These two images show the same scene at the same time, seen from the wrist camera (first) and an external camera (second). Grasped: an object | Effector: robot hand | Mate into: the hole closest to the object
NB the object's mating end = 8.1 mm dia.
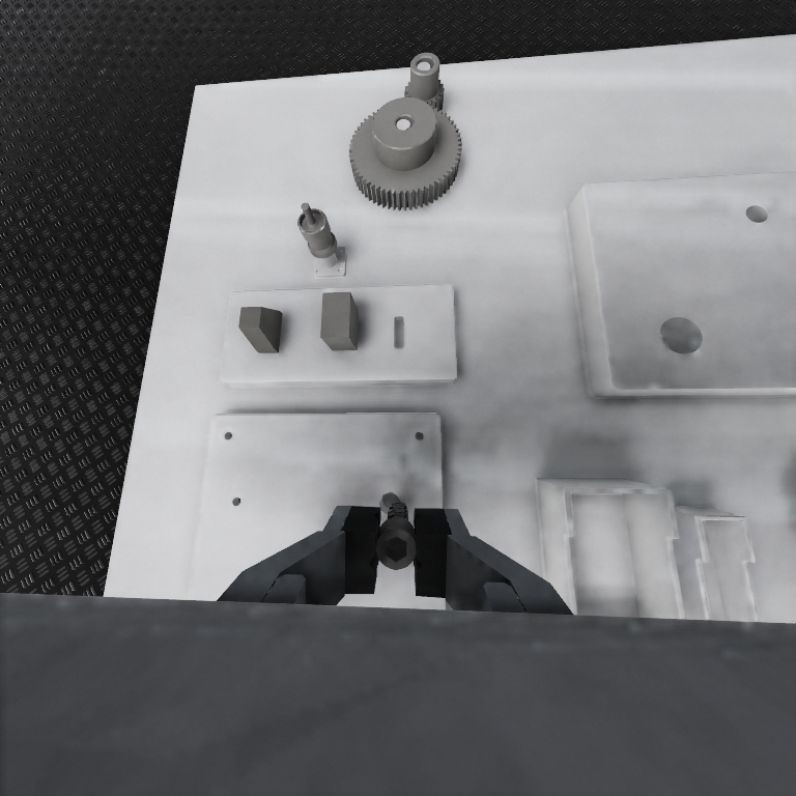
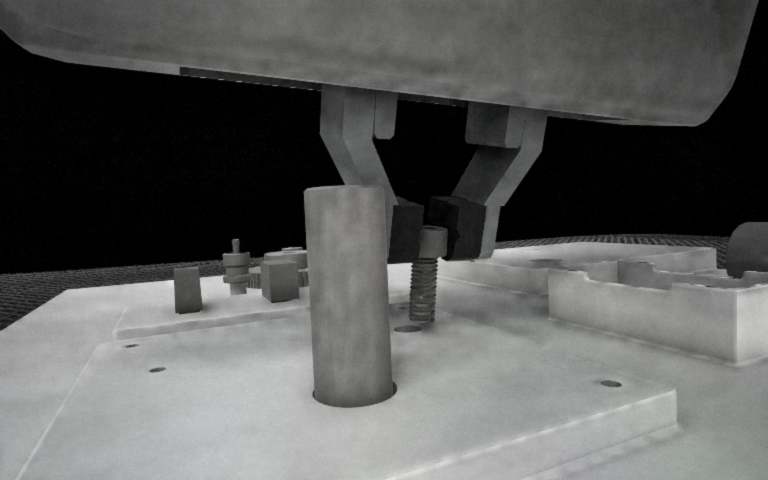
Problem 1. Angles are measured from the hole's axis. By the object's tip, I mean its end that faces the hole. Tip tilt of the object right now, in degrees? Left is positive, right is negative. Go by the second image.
+5°
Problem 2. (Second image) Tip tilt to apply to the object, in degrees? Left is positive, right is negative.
-5°
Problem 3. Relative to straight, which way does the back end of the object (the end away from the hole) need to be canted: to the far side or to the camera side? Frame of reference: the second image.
Far side
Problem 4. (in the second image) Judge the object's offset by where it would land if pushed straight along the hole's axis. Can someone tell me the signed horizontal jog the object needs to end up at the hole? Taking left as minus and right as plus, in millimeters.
-4.3 mm
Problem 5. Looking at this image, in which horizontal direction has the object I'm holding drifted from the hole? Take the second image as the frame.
To the right.
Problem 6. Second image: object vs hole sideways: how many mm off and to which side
4.3 mm, right
